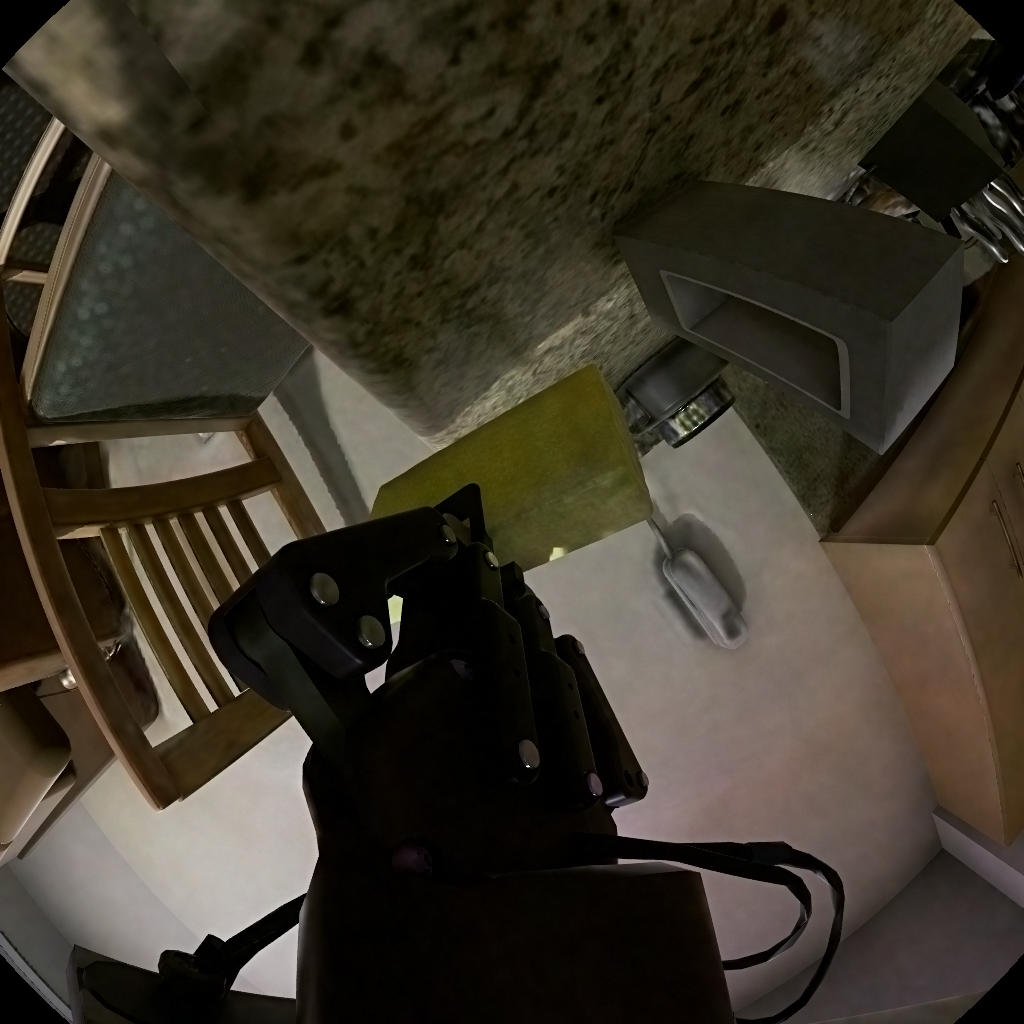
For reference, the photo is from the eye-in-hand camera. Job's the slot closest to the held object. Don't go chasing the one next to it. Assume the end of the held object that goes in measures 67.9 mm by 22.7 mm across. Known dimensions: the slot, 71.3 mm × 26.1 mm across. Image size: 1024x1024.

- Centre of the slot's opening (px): (748, 331)
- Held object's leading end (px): (623, 426)
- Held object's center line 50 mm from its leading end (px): (501, 488)
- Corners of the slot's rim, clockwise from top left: (664, 272), (838, 340), (841, 412), (686, 328)
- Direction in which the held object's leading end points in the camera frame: [0.83, -0.40, -0.40]
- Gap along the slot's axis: 46.6 mm
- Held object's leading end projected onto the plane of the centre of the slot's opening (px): (719, 348)
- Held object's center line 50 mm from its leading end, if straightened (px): (508, 519)
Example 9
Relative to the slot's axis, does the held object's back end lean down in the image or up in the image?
Up
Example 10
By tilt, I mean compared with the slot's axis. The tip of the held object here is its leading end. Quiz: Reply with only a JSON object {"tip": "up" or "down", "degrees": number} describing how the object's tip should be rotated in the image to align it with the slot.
{"tip": "up", "degrees": 12}
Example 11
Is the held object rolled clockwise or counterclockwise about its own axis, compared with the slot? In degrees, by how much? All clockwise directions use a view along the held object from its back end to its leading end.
Counterclockwise, 9 degrees
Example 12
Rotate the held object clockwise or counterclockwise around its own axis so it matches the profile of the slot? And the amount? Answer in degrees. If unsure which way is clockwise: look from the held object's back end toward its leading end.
Clockwise, 9 degrees
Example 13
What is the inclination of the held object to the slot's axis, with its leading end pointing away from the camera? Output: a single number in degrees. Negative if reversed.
-19
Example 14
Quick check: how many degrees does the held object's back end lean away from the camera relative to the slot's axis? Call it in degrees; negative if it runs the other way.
19
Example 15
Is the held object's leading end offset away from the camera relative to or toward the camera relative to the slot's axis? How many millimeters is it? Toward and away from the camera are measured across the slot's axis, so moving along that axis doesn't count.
Away, 23.7 mm
